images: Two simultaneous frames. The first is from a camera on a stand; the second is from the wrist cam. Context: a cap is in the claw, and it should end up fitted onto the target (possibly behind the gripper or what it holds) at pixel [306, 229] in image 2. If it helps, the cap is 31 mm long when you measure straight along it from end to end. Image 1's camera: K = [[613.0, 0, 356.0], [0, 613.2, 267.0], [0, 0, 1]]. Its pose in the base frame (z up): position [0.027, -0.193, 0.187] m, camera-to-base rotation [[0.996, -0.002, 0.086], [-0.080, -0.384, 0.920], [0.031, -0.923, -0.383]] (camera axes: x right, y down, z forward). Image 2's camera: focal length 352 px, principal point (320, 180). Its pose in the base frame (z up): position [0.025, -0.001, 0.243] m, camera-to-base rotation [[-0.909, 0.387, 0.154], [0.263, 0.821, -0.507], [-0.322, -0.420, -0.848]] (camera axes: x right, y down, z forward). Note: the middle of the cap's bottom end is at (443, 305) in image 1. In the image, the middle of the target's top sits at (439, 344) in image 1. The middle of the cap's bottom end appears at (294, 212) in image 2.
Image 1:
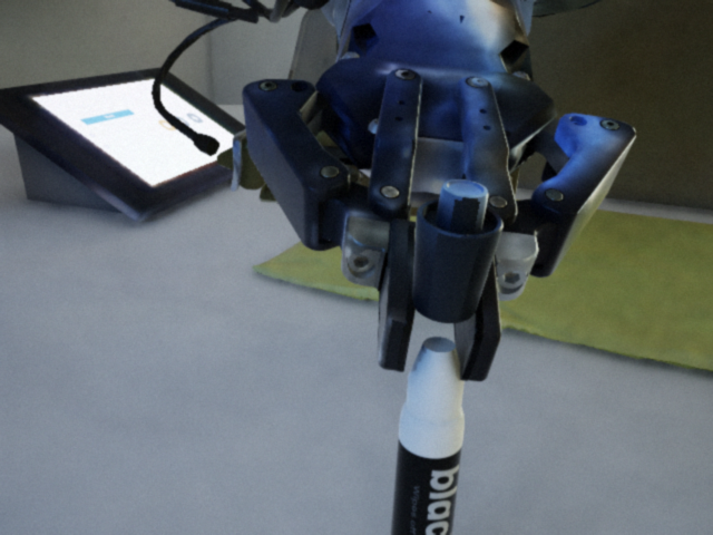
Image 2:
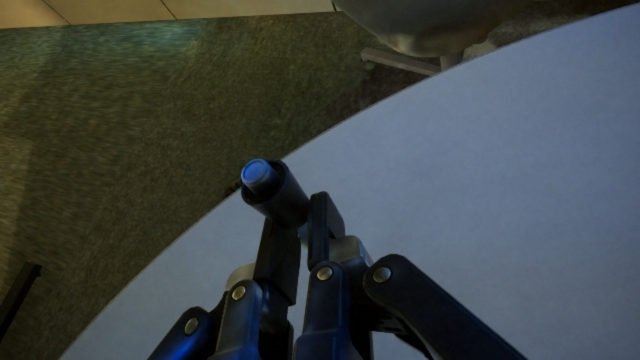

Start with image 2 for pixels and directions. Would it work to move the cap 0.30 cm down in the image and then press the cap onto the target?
Not yet. Tilt the cap's back end 4.4 degrees right and 7.8 degrees down in the image, pivoting on its leading end. Then make that move, and push it straight on.
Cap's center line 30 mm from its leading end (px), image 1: (464, 190)
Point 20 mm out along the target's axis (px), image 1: (446, 271)
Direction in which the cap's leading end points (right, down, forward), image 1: [-0.08, 0.85, 0.51]
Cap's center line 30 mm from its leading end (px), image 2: (254, 171)
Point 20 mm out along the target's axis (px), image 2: (287, 213)
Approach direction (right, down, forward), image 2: [0.32, 0.42, 0.85]
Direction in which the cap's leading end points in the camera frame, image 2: [0.39, 0.53, 0.76]
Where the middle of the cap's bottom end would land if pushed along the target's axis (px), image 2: (306, 222)
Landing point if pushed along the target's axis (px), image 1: (439, 350)
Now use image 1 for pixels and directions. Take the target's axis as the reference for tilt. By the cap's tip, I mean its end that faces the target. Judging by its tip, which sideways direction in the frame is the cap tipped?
Left
